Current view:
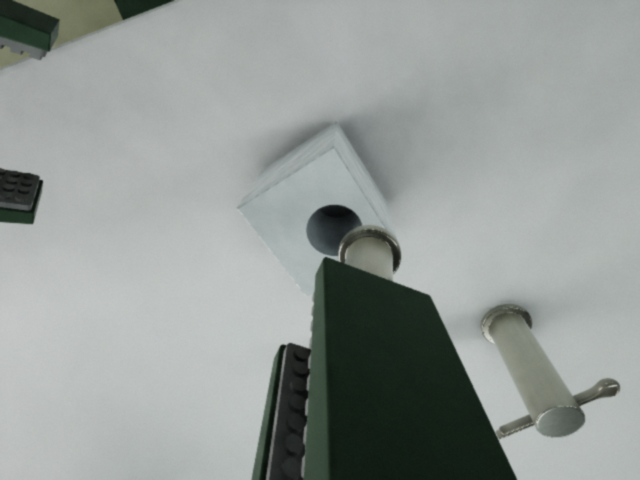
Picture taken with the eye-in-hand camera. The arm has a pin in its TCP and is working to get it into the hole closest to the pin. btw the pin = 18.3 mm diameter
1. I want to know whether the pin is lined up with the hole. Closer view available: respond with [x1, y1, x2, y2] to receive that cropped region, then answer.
[270, 130, 460, 320]
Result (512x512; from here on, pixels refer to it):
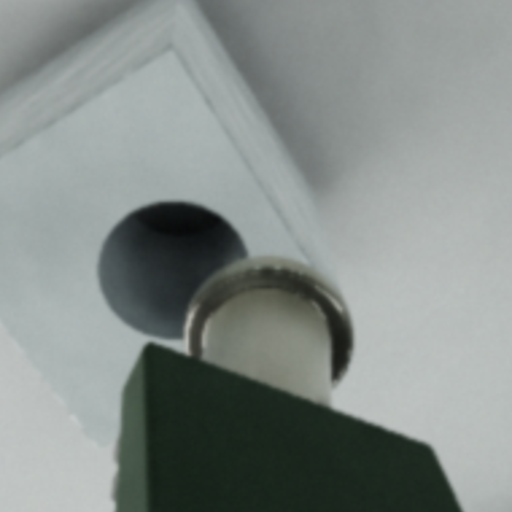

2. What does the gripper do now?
Swing the pin's tail end 5 degrees right, pivoting on its leading end. Shift the pin 11.6 mm left and 7.3 mm farther from the camera. Then slide it straight in.
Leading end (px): (268, 329)
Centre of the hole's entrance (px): (173, 272)
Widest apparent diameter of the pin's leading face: 167 px
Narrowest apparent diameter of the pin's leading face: 147 px
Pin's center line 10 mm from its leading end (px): (265, 373)
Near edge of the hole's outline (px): (171, 201)
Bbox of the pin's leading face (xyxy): [186, 253, 352, 400]
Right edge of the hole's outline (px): (250, 271)
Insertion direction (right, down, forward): [0.06, -0.44, 0.89]
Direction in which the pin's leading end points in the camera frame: [0.15, -0.42, 0.90]

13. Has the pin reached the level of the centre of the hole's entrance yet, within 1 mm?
No
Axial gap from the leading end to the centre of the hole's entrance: 31.1 mm
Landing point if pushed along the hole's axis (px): (256, 222)
